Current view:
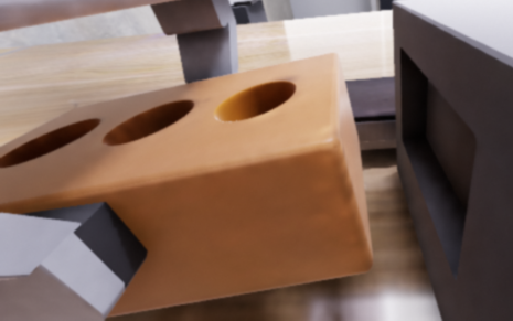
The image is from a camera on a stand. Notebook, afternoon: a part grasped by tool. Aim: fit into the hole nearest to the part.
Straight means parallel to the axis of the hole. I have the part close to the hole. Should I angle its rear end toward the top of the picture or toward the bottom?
Top
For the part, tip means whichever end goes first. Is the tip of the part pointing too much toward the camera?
Yes
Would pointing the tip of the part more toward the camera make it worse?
Yes
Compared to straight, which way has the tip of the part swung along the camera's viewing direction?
Toward the camera
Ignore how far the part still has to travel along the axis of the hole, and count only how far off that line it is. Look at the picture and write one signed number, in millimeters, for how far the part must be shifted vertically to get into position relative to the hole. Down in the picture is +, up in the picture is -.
+2.3 mm
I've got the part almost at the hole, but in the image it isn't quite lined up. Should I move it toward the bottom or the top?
bottom
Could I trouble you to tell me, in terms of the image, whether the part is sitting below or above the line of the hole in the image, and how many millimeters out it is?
Above, 2.3 mm
